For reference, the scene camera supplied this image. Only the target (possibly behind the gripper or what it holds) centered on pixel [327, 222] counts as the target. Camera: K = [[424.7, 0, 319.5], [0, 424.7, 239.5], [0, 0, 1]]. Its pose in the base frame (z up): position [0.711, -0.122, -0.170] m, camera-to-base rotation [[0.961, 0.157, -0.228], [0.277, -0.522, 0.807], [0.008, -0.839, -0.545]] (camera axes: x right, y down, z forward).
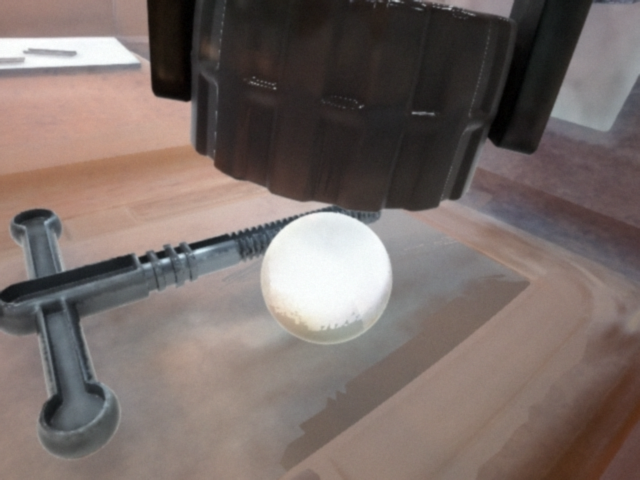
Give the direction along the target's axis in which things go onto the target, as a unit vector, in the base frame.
[0.00, 0.00, -1.00]
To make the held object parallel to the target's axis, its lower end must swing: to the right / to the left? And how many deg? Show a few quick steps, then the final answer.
Lower end at (332,150)
20 mm back along its center line: (349,55)
If it were straight, that would be at (334,54)
The difference has a component of 15.3 px to the right
At about 5.02 px/mm, that's 15.3 / 5.02 = 3.0 mm
Its tail end leans asin(3.0 / 20) = 9° that way, so its lower end points to the left
Final answer: Right, 9°
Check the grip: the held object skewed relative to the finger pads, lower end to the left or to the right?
Left
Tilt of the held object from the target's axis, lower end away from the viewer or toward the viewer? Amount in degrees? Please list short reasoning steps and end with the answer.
Lower end at (332,150)
20 mm back along its center line: (349,55)
If it were straight, that would be at (334,54)
The difference has a component of 0.8 px away from the viewer
At about 0.9 px/mm, that's 0.8 / 0.9 = 0.9 mm
Its tail end leans asin(0.9 / 20) = 3° that way, so its lower end points toward the viewer
Final answer: Toward, 3°
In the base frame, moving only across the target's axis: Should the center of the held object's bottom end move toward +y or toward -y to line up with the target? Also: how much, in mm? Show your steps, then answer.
Move to the right ≈ -0.8 mm, along [0.97, 0.25, 0.00]
Move away from the viewer ≈ 3.9 mm, along [-0.25, 0.97, 0.00]
y: -0.8 × 0.25 + 3.9 × 0.97 = 3.6 mm
Final answer: +y, 3.6 mm
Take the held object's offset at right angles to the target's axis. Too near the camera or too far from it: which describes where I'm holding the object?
Too near the camera.
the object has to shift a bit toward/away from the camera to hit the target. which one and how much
away, 3.9 mm
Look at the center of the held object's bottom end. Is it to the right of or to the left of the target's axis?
Right
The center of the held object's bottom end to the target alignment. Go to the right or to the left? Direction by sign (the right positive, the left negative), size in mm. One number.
-0.8
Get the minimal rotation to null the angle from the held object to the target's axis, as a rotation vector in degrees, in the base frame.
[5, -8, 0]
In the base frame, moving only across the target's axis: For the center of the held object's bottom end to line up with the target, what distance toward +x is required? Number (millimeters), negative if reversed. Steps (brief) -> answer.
Move to the right ≈ -0.8 mm, along [0.97, 0.25, 0.00]
Move away from the viewer ≈ 3.9 mm, along [-0.25, 0.97, 0.00]
x: -0.8 × 0.97 + 3.9 × -0.25 = -1.8 mm
Final answer: -1.8
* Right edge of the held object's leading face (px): (464,173)
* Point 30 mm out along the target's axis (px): (329,104)
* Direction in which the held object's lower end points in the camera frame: [-0.16, 0.85, 0.50]
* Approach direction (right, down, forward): [-0.01, 0.84, 0.54]
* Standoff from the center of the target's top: 20.8 mm
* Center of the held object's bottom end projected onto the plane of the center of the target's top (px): (330,229)
